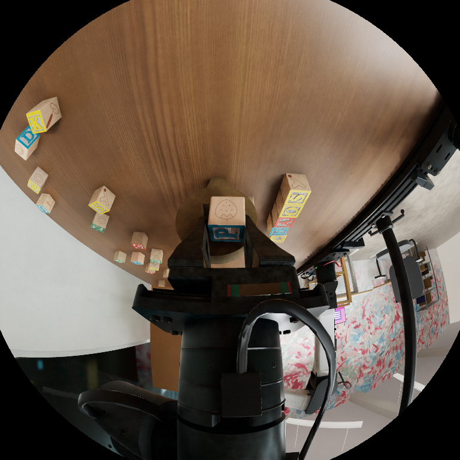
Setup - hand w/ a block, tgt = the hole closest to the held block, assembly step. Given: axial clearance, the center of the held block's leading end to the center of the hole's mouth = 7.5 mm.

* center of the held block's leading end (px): [227, 227]
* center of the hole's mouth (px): [215, 216]
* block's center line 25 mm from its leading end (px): [227, 213]
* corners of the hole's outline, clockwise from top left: [201, 203], [231, 203], [231, 230], [198, 230]
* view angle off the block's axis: 31 degrees
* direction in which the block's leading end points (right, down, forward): [0.01, 0.50, 0.87]
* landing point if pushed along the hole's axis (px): [227, 231]
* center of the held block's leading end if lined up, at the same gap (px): [215, 212]

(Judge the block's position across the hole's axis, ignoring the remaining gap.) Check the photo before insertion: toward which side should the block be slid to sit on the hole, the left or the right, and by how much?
The left, 11 mm

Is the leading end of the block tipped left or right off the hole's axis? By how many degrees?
0 degrees

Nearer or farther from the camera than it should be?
nearer

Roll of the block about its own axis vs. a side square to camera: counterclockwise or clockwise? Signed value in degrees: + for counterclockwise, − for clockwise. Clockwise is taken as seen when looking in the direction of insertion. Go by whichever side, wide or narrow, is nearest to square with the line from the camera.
-3
